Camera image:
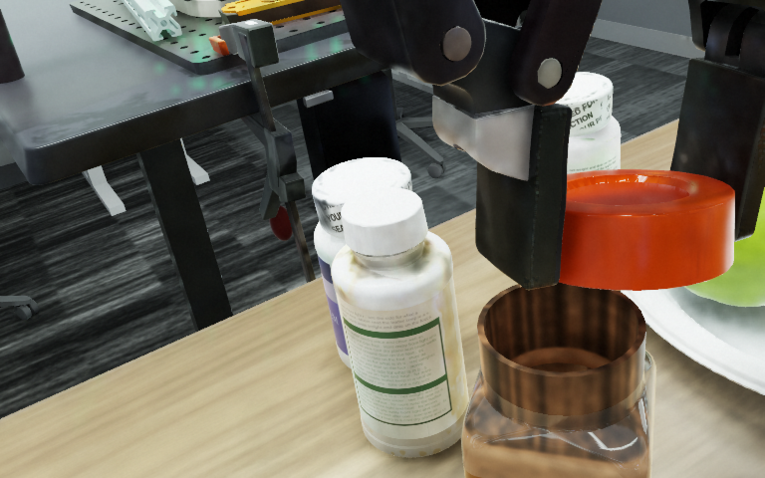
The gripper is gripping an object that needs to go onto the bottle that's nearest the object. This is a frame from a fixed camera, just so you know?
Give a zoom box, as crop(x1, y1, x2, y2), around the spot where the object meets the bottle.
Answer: crop(365, 40, 765, 440)
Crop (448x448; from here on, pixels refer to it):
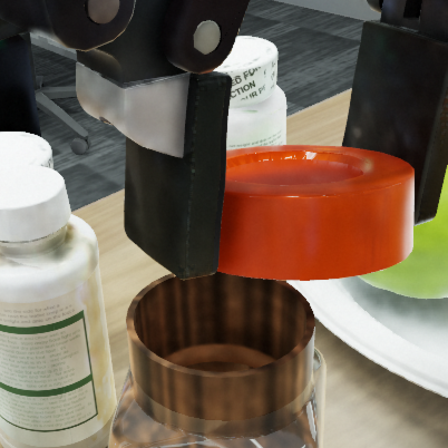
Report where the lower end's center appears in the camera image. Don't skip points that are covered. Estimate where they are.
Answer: (288, 241)
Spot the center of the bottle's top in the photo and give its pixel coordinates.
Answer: (217, 316)
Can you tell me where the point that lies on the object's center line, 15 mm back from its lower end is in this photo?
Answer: (288, 167)
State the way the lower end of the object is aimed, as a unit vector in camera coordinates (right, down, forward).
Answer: [0.08, 0.96, 0.28]
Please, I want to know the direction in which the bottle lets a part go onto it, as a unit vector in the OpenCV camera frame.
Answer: [0.14, 0.85, 0.50]
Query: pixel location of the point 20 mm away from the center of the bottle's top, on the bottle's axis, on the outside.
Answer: (214, 233)
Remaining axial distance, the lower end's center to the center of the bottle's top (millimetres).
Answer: 14.3 mm
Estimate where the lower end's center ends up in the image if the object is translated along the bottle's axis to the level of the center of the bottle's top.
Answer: (287, 300)
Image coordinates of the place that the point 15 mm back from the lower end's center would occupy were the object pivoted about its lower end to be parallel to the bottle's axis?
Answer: (289, 174)
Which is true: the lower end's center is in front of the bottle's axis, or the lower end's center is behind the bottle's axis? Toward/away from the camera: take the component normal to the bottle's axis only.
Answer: behind
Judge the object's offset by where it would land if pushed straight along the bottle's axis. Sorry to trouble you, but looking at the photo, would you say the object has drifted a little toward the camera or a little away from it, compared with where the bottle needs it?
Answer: away
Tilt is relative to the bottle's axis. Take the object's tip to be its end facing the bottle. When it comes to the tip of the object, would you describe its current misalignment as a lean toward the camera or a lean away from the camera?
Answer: Toward
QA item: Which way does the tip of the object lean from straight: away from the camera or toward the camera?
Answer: The tip leans 15° toward the camera.
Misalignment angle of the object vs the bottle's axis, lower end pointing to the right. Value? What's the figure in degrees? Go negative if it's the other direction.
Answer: 0
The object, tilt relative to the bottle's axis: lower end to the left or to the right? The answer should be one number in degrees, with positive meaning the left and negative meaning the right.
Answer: 0
